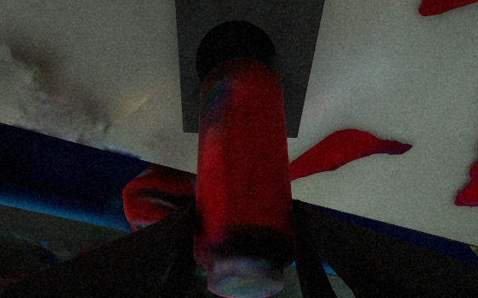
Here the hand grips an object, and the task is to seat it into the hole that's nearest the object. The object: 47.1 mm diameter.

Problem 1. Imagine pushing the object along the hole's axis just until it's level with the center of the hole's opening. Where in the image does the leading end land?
(241, 84)
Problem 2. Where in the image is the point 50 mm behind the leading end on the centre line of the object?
(242, 155)
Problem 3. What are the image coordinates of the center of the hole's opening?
(236, 65)
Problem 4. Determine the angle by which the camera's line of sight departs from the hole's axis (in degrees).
17°
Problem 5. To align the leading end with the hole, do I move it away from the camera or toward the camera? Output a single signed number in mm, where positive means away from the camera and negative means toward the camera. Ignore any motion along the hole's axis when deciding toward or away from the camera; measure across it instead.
-11.9
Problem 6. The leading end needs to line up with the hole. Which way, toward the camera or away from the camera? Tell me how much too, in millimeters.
Toward, 11.9 mm
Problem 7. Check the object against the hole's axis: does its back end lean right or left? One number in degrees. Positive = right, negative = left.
1
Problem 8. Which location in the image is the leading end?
(241, 92)
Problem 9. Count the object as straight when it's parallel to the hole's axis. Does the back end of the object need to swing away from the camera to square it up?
No
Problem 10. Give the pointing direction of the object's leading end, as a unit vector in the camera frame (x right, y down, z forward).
[0.01, -0.74, 0.67]
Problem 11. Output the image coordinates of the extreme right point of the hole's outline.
(276, 65)
